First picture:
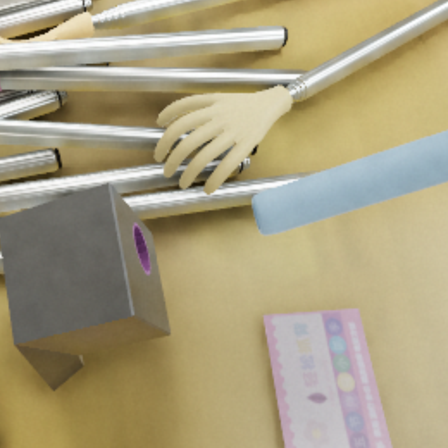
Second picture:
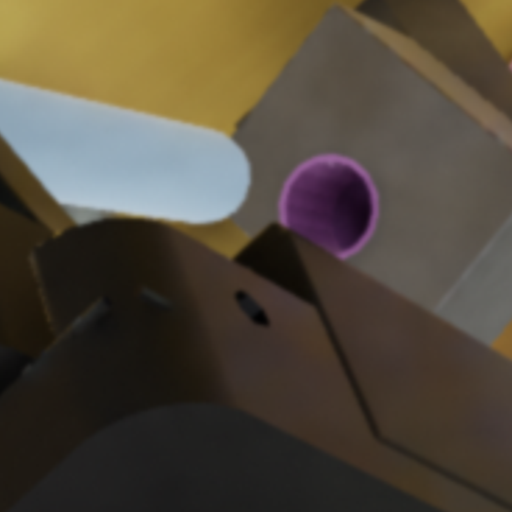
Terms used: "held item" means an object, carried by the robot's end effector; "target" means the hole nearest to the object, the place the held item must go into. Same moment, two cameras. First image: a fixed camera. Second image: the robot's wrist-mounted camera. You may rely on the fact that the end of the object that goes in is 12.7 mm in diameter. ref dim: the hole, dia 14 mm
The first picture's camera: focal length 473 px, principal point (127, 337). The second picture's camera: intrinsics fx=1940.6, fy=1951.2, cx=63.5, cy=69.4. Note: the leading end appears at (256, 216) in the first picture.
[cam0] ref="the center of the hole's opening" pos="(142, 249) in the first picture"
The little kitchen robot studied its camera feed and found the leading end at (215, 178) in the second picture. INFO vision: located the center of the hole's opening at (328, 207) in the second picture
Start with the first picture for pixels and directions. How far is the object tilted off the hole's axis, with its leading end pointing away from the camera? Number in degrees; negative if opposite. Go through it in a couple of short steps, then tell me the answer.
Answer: If it were straight, the object would be seen about 92° from end-on
It's seen about 95° from end-on
Its tail end leans 95 - 92 = 3° further from the camera, so its leading end points nearer to the camera
So: -3
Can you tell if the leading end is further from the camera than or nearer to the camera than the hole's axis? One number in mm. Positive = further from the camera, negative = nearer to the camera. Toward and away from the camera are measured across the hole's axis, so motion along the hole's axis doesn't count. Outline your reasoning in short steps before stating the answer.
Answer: The first picture: leading end at (256, 216), hole at (142, 249)
The second picture: leading end at (215, 178), hole at (328, 207)
Let g be the gap along the axis, d the offset away from the first picture's camera, and s the offset downward in the first picture
s ≈ -0.2 mm
In the first picture it looks 33.8 mm out along the axis: 0.98 g + 0.2 d = 33.8
In the second picture it looks 15.8 mm out along the axis: 0.4 g + 0.91 d - 0.1 s = 15.8
Solving: g = 34.0 mm, d = 2.4 mm
So: 2.4
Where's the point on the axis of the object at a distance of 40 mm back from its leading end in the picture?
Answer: (406, 169)
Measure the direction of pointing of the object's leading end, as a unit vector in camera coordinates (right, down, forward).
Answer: [-0.94, 0.26, 0.23]
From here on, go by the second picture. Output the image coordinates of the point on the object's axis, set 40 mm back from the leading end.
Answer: (48, 146)
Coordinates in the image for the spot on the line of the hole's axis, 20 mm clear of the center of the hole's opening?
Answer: (273, 193)
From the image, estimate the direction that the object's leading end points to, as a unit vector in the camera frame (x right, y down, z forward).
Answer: [0.56, 0.14, 0.82]
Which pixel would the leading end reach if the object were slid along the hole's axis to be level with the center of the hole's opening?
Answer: (313, 203)
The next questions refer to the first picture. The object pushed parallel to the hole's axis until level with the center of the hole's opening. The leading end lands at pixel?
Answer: (143, 248)
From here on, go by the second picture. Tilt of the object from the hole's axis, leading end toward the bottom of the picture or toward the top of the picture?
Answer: up
